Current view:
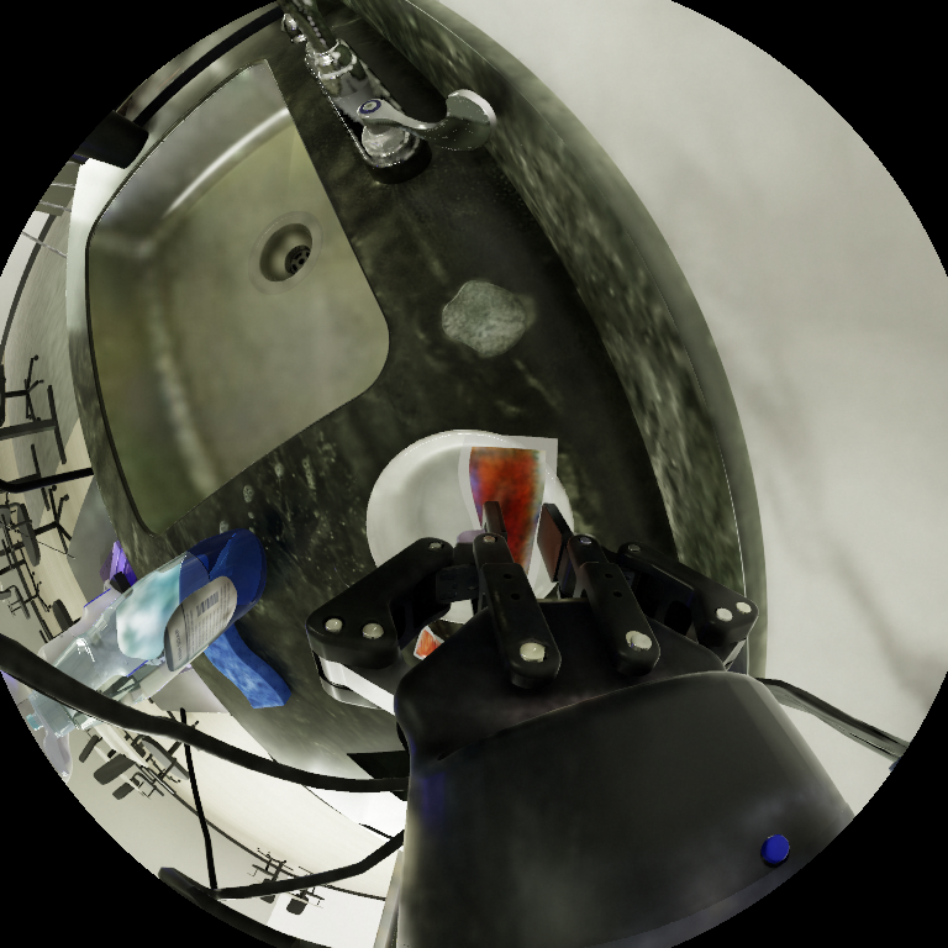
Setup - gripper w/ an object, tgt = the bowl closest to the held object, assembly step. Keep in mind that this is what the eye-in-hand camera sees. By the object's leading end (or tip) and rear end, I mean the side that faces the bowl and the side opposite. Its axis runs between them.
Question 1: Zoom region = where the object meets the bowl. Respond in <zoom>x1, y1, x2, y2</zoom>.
<zoom>290, 310, 700, 720</zoom>
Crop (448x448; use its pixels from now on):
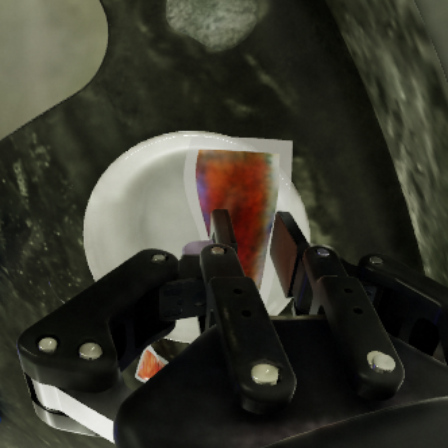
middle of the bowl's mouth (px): (193, 249)
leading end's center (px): (227, 238)
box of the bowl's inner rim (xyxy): [87, 136, 305, 340]
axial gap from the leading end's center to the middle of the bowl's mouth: 14.5 mm
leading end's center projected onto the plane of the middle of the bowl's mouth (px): (228, 227)
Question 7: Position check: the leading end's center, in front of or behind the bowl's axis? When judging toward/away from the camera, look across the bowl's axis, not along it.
in front
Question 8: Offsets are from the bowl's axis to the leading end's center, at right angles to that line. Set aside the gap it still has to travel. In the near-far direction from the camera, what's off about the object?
It's too near the camera.
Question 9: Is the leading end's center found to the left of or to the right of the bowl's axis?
right
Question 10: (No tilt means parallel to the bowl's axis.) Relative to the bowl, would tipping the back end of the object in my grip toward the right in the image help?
No
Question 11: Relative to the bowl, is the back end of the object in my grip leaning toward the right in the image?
Yes
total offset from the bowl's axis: 21.1 mm
